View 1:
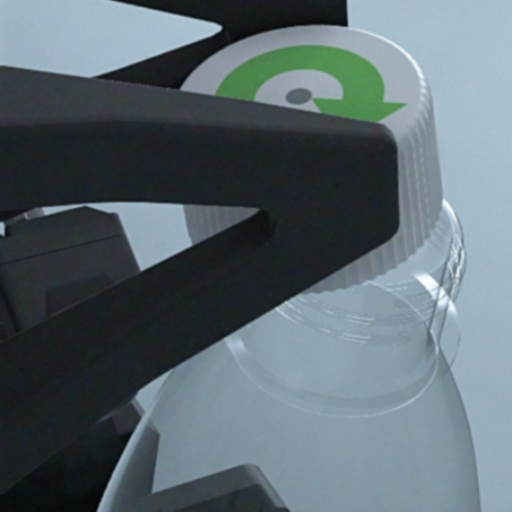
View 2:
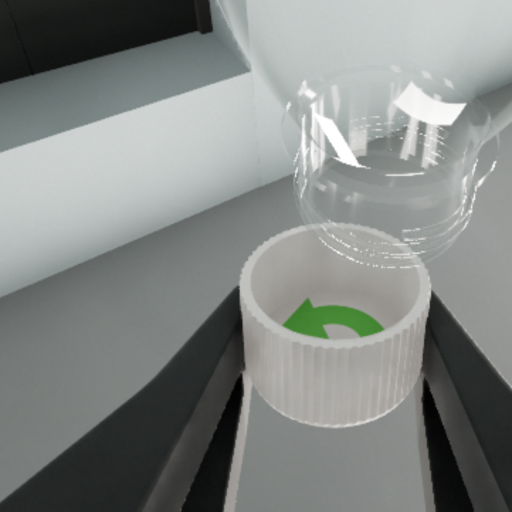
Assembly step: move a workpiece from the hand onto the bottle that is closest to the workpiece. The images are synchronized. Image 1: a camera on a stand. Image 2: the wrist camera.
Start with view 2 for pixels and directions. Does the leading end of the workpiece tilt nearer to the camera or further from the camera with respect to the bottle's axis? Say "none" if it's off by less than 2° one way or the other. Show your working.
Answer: Leading end at (335, 275)
10 mm back along its center line: (334, 323)
If it were straight, that would be at (334, 310)
The difference has a component of 13.5 px nearer to the camera
At about 5.15 px/mm, that's 13.5 / 5.15 = 2.6 mm
Its tail end leans asin(2.6 / 10) = 15° that way, so its leading end points further from the camera
So: Further

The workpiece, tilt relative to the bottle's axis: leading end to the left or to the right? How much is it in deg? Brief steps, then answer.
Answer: Leading end at (335, 275)
10 mm back along its center line: (334, 323)
If it were straight, that would be at (334, 310)
The difference has a component of 1.2 px to the right
At about 5.72 px/mm, that's 1.2 / 5.72 = 0.2 mm
Its tail end leans asin(0.2 / 10) = 1° that way, so its leading end points to the left
So: 1° left

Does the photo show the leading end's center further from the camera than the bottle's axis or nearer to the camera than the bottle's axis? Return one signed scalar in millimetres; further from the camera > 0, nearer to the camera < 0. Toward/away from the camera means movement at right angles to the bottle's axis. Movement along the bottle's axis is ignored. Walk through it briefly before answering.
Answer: View 2: leading end at (335, 275), bottle at (381, 204)
View 1: leading end at (314, 205), bottle at (360, 220)
Let g be the gap along the axis, d the offset away from view 2's camera, and s the offset to the right in view 2
s ≈ -6.8 mm
In view 2 it looks 12.5 mm out along the axis: 0.68 g - 0.73 d - 0.04 s = 12.5
In view 1 it looks 0.6 mm out along the axis: 0.79 g + 0.23 d + 0.57 s = 0.6
Solving: g = 8.3 mm, d = -9.0 mm
So: -9.0
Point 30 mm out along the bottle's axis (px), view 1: (401, 28)
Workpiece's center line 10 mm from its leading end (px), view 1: (305, 142)
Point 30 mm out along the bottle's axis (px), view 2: (370, 307)
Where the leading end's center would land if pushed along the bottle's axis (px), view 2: (336, 243)
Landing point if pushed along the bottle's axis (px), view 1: (304, 257)

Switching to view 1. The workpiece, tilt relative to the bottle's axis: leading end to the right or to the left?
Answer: Right

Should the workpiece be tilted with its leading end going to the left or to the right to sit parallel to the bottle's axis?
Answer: Left
